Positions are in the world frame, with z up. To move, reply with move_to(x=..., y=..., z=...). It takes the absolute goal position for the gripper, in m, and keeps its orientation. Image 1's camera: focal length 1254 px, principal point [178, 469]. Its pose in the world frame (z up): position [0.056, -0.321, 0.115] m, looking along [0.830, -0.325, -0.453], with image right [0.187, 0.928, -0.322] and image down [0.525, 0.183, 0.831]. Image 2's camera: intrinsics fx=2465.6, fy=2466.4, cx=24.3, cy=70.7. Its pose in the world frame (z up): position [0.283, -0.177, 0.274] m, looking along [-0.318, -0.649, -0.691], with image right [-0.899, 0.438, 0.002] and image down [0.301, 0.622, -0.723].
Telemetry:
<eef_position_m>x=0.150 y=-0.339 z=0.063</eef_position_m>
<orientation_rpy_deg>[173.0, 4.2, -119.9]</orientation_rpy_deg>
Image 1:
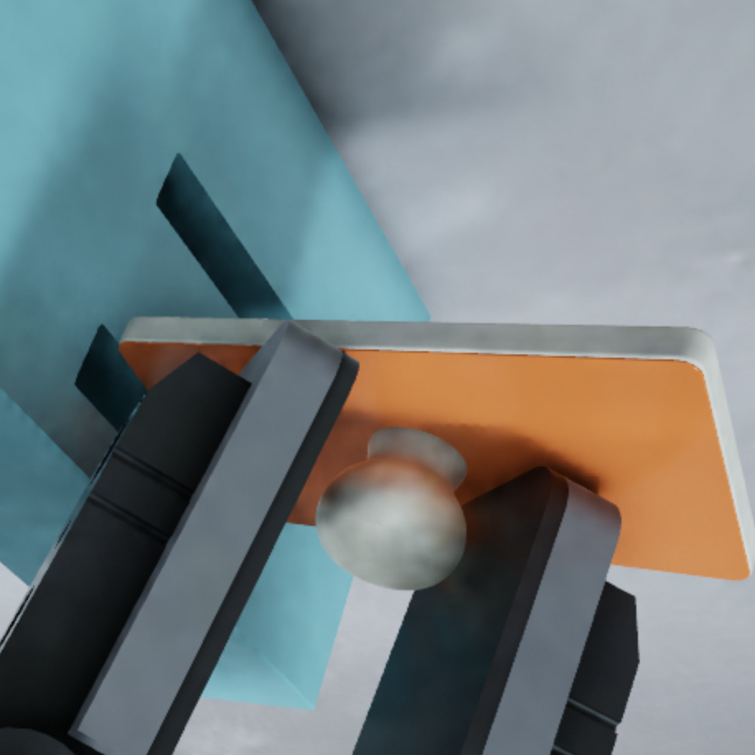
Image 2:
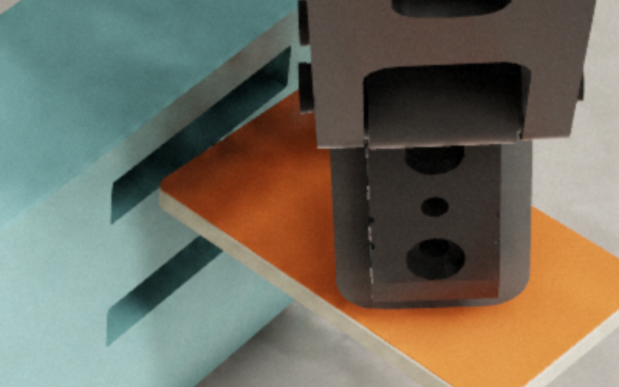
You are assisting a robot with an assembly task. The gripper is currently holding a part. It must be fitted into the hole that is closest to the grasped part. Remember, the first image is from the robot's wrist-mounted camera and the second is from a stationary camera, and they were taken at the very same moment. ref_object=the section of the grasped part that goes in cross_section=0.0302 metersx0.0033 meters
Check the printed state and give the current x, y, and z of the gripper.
x=0.150 y=-0.339 z=0.063
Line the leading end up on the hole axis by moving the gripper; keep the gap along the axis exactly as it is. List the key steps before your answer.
Now at x=0.150 y=-0.339 z=0.063
Move by x=0.003 y=0.001 z=0.001
x: 0.150 + 0.003 = 0.153
y: -0.339 + 0.001 = -0.338
z: 0.063 + 0.001 = 0.064
Answer: move_to(x=0.153, y=-0.338, z=0.064)
